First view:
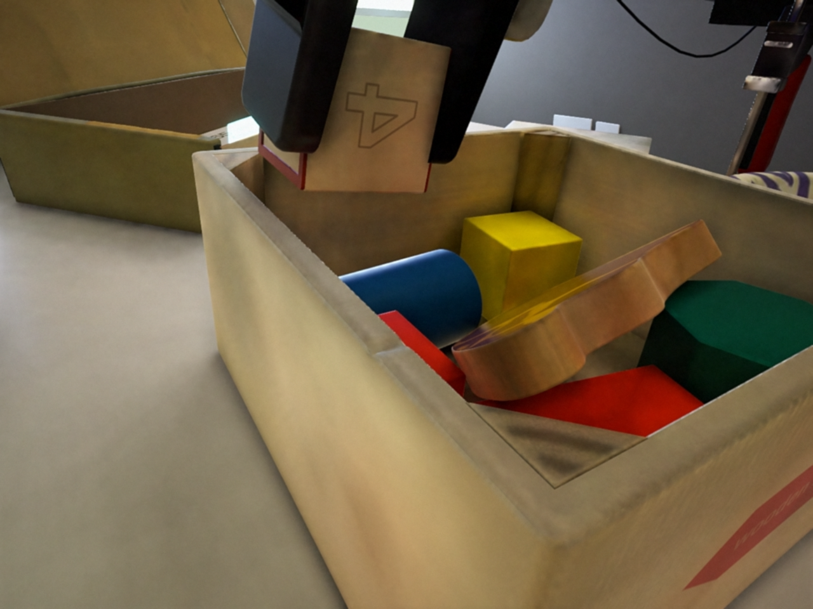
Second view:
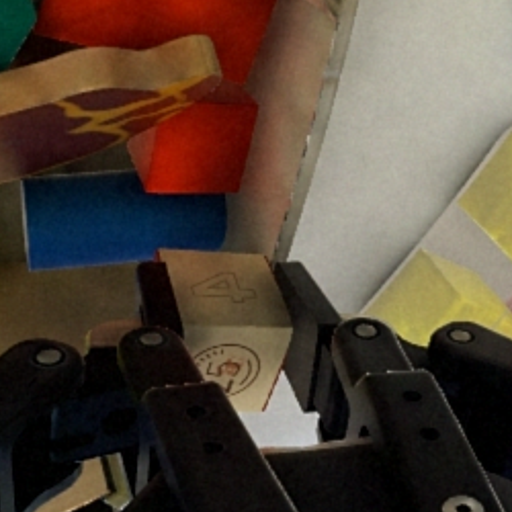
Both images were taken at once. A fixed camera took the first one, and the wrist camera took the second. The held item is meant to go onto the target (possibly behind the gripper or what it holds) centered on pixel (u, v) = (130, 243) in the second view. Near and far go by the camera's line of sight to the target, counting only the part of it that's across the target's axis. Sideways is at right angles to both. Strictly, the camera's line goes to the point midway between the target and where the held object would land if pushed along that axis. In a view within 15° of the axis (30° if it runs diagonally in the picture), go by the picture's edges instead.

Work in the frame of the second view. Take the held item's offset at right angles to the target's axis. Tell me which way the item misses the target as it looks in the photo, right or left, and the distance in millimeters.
Right, 12.9 millimeters
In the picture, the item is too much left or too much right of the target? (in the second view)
Too much right
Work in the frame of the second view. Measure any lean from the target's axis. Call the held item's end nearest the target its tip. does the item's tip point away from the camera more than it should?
yes
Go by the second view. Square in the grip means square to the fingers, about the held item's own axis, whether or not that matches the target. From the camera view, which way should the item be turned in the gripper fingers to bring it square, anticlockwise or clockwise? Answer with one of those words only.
anticlockwise
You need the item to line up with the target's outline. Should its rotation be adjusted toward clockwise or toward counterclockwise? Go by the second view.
It should be adjusted toward counterclockwise.
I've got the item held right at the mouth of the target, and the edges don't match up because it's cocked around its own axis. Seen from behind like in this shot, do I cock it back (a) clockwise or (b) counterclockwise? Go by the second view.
b
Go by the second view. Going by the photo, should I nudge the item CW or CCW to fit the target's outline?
Nudge it 7° CCW.
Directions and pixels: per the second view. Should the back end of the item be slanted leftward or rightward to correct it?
It should be slanted rightward.
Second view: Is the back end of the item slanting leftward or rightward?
It slants leftward.
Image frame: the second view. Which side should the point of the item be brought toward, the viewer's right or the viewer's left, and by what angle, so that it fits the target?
The viewer's left, 6°
